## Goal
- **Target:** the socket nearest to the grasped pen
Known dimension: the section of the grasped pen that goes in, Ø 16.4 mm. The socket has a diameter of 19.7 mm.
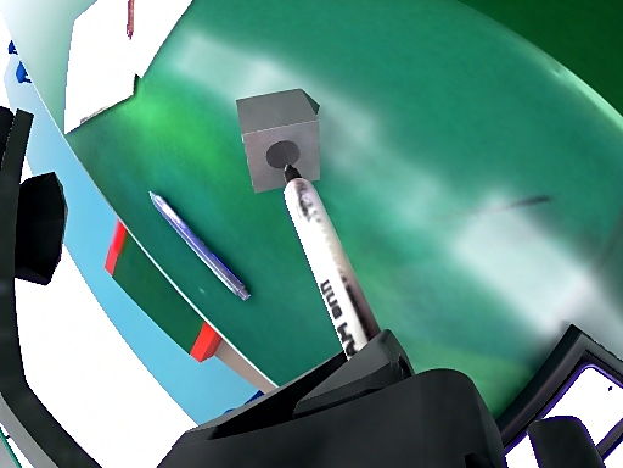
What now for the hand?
Swing the grasped pen's back end 3° left and 6° towards the camera, pivoting on its leading end. Move the grasped pen 2.5 mm towards the camera. Then guide it straight in.
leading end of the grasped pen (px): (287, 165)
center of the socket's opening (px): (283, 155)
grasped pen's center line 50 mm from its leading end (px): (318, 237)
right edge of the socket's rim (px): (299, 149)
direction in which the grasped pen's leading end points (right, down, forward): [-0.33, -0.79, 0.51]
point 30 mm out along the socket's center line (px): (294, 190)
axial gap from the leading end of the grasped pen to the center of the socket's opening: 6.6 mm
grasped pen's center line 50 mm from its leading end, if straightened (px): (310, 234)
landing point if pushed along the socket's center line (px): (285, 158)
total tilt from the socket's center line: 7°
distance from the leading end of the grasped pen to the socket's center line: 2.6 mm
